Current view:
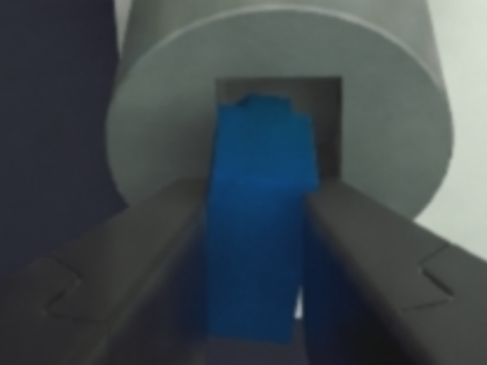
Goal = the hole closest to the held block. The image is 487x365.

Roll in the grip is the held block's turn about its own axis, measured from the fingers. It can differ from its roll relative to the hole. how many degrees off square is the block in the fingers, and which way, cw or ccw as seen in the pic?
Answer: 9° cw

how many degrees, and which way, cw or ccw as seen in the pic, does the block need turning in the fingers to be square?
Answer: 9° ccw

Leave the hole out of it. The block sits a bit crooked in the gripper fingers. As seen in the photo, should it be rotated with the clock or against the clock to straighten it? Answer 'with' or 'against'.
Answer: against

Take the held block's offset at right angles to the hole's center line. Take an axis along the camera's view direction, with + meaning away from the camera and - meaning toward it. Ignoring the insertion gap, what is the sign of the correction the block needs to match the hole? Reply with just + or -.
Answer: +

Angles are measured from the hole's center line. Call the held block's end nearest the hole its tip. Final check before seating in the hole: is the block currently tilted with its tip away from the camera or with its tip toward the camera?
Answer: It is tilted with its tip 15° away from the camera.

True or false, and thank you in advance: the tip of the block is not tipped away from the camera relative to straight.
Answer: False

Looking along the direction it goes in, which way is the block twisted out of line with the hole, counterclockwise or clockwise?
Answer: It's twisted 10° clockwise out of line.

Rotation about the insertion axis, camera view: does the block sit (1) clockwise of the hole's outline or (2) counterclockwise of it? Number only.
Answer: 1

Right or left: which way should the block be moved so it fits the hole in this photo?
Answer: right
